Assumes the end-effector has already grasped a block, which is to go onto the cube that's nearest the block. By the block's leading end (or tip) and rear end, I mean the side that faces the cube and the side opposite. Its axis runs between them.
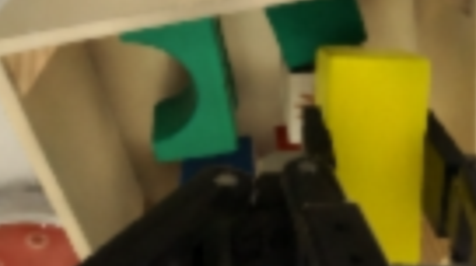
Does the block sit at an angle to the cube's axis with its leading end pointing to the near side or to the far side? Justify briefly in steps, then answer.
If it were straight, the block would be seen about 41° from end-on
It's seen about 17° from end-on
Its rear end leans 41 - 17 = 24° to the near side, so its leading end points to the far side
=> far side

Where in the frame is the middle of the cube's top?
(331, 107)

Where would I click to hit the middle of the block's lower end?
(357, 135)

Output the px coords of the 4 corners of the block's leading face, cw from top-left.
(317, 45), (404, 48), (395, 223), (310, 222)

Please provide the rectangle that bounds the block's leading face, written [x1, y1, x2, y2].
[310, 45, 404, 223]

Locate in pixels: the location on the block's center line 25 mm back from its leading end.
(370, 158)

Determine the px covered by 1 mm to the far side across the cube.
2.3

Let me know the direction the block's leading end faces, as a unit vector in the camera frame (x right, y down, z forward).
[-0.06, -0.06, 1.00]

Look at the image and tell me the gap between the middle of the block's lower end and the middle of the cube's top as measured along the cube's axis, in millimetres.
14.3 mm

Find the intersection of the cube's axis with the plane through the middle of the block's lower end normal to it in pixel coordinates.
(340, 132)

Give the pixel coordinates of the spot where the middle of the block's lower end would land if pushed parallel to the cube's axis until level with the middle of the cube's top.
(347, 110)
